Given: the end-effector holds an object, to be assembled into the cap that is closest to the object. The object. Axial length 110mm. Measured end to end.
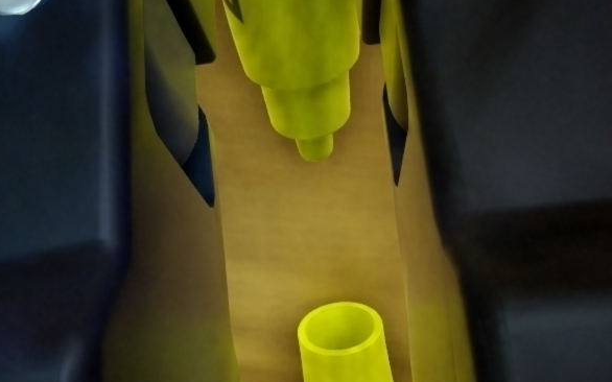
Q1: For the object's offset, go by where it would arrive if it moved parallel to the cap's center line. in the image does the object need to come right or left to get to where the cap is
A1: left
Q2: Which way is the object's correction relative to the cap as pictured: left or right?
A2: Left
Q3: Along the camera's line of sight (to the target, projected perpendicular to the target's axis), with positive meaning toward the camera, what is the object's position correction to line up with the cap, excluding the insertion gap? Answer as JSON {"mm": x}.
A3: {"mm": -2.0}
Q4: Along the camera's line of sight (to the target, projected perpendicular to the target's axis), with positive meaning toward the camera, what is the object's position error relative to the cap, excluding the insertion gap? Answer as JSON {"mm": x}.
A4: {"mm": 2.0}
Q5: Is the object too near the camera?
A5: Yes
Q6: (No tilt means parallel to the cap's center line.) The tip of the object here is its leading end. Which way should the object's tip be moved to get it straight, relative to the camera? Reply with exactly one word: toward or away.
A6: toward
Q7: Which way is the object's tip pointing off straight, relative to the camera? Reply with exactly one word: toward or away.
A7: away
